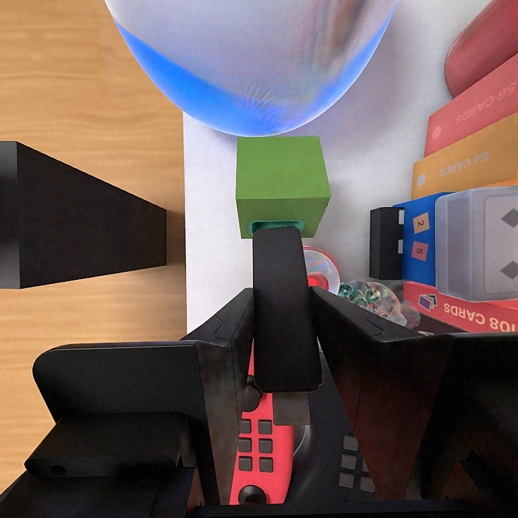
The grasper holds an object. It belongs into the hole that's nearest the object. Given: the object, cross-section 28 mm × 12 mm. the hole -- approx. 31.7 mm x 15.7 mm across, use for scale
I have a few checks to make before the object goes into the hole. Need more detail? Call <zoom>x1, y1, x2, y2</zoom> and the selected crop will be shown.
<zoom>130, 170, 410, 450</zoom>
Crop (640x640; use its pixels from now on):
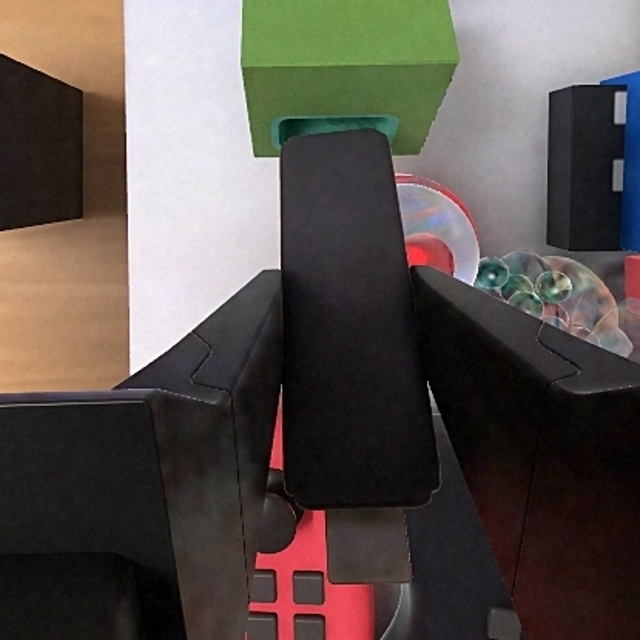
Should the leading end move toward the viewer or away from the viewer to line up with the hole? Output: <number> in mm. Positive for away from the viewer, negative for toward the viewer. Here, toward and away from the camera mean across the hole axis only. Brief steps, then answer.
Leading end at (333, 141), hole at (333, 133)
Gap along the axis ≈ 8.5 mm
Pushed straight in, it lands at (331, 114)
Its miss has a component of 19.1 px toward the viewer
Scale that way ≈ 2.03 px/mm
Offset = 19.1 / 2.03 = 9.4 mm
Answer: +9.4
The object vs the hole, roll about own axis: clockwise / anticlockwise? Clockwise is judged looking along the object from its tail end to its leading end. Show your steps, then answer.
Across its leading end, its midline runs from (289, 146) to (378, 136)
Matched to the hole, that would run from (289, 142) to (378, 140)
So it's rolled about 8° anticlockwise
Answer: anticlockwise
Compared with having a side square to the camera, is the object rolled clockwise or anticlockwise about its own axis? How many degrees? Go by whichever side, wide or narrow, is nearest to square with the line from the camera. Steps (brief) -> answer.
Across its leading end, its midline runs from (289, 146) to (378, 136)
Square to the camera, that would run from (289, 145) to (378, 137)
So it's rolled about 1° anticlockwise
Answer: anticlockwise, 1 degree
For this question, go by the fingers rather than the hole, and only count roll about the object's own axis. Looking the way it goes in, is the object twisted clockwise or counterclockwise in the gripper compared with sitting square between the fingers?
It's twisted counterclockwise in the gripper.
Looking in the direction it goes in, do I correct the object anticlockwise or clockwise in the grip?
clockwise
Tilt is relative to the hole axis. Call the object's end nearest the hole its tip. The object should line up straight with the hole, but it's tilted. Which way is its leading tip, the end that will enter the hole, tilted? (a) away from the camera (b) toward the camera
a
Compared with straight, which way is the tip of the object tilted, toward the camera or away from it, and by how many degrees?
Away from the camera, 7°
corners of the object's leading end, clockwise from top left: (286, 132), (378, 122), (378, 149), (292, 158)
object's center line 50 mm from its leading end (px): (348, 326)
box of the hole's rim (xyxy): [277, 116, 393, 149]
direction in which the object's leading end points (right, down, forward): [-0.02, -0.85, 0.53]
